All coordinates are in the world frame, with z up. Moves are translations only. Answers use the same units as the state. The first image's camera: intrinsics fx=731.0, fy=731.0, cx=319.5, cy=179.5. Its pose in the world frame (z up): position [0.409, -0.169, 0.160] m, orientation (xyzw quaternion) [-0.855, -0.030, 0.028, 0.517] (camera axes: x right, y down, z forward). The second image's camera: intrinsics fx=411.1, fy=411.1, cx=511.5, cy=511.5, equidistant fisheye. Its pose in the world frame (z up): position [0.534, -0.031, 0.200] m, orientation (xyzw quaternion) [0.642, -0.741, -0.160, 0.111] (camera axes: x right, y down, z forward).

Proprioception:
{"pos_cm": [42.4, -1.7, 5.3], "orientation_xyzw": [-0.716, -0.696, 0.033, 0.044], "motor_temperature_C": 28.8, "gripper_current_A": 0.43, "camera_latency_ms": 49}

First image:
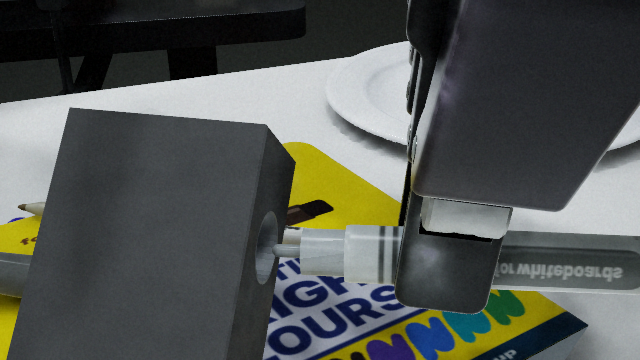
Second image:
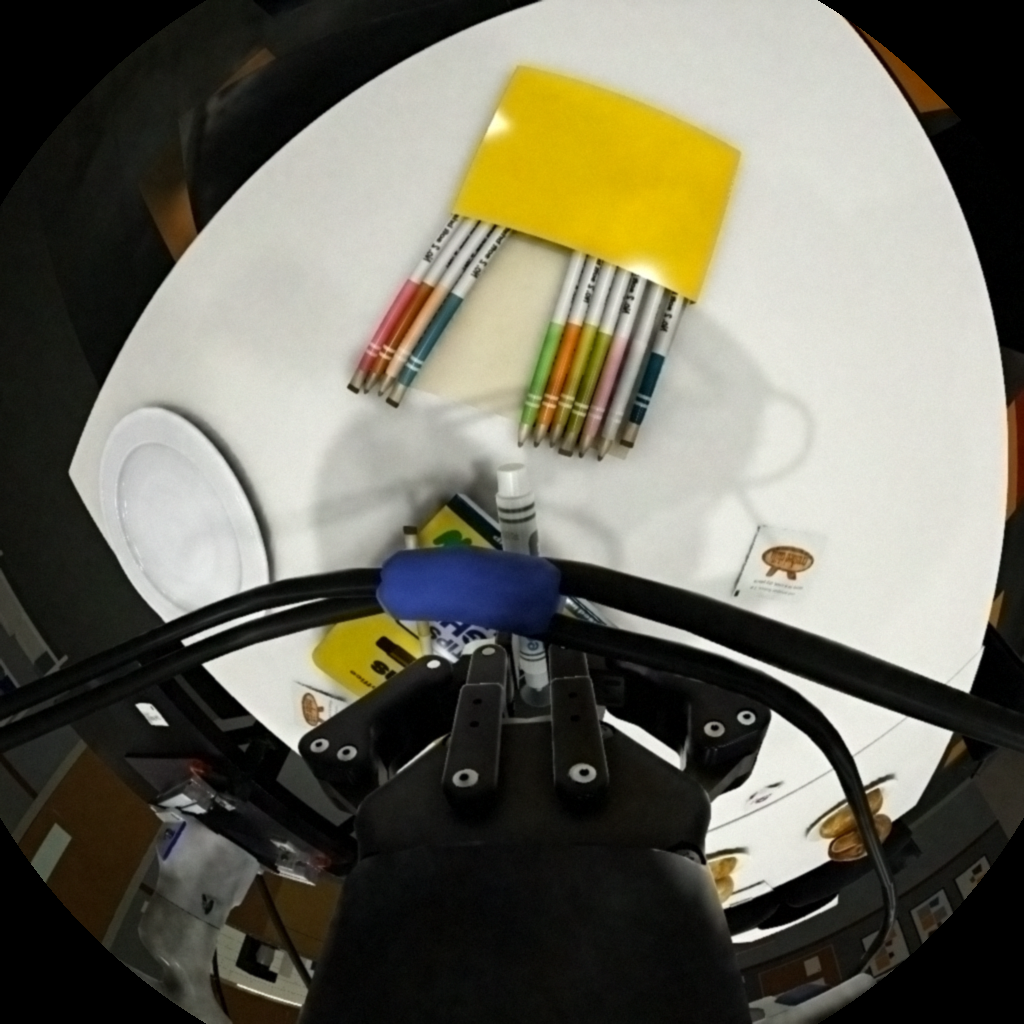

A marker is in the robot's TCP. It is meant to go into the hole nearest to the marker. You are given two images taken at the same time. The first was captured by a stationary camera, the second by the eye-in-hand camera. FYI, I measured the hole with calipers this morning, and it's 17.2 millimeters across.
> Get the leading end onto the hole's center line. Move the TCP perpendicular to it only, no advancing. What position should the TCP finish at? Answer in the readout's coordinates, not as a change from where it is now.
[42.4, -1.7, 5.4]
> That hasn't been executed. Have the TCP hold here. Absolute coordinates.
[42.4, -1.7, 5.3]
